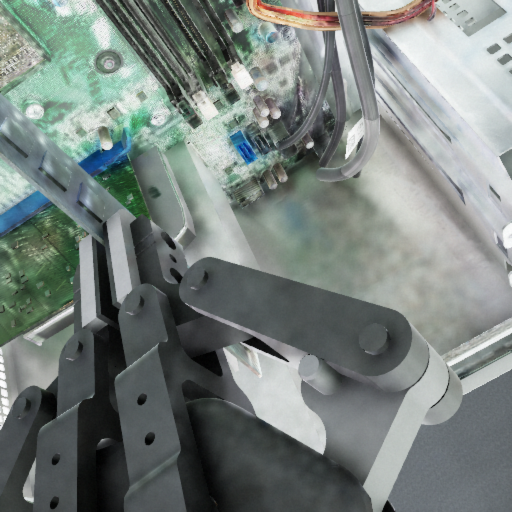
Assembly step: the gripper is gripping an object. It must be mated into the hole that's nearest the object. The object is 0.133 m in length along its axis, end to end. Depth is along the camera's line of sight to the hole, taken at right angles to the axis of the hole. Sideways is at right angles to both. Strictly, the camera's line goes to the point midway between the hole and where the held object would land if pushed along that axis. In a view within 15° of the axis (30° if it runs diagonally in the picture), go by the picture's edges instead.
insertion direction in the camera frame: [0.39, 0.44, 0.81]
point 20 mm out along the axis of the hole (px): [200, 320]
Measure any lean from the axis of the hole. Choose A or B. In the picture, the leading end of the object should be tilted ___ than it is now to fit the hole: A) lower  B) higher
B
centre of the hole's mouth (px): [224, 338]
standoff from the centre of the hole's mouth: 8.7 mm
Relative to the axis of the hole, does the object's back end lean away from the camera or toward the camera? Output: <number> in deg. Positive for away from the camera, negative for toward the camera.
23
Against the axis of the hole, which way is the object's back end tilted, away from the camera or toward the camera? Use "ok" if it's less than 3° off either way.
away
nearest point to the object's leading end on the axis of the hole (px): [214, 331]
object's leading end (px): [254, 348]
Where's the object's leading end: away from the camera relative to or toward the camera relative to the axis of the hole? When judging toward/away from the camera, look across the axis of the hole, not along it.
toward
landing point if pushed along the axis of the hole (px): [263, 355]
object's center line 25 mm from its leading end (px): [211, 310]
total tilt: 23°
